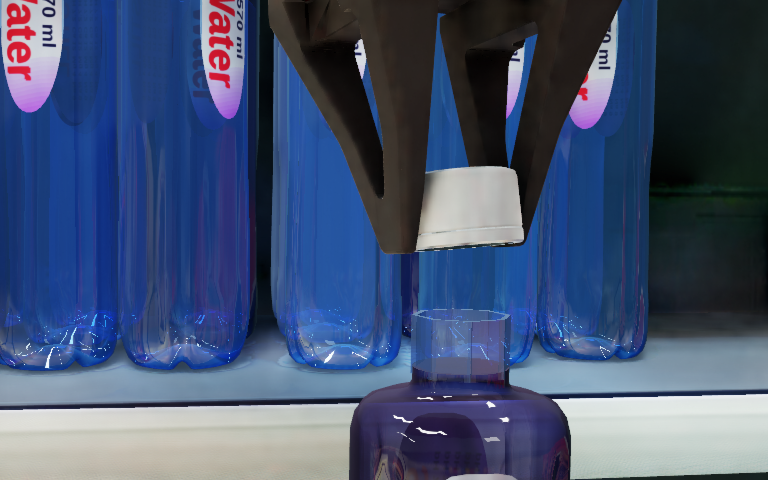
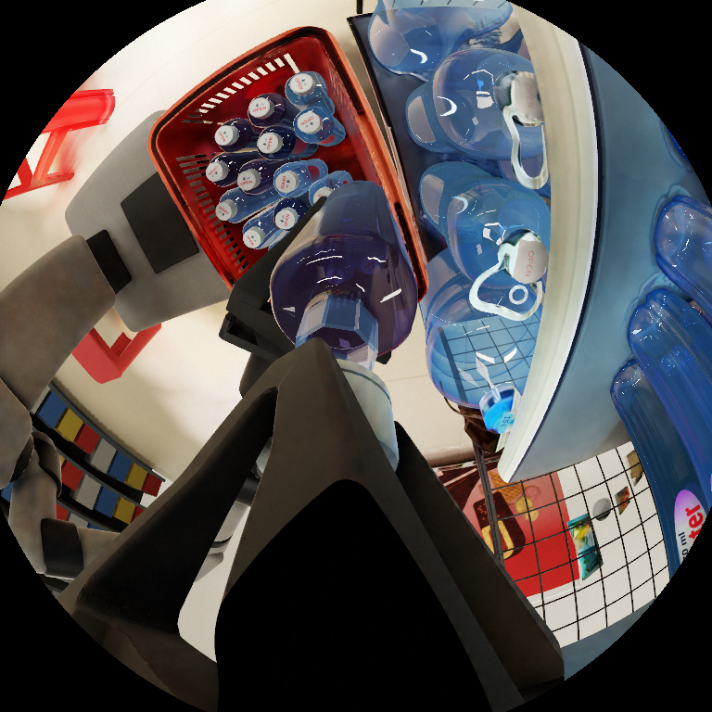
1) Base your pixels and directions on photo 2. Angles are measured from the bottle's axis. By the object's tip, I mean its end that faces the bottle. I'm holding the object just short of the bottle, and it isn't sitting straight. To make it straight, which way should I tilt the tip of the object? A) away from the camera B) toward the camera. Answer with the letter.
B

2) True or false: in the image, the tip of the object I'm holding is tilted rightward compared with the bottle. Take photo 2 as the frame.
False
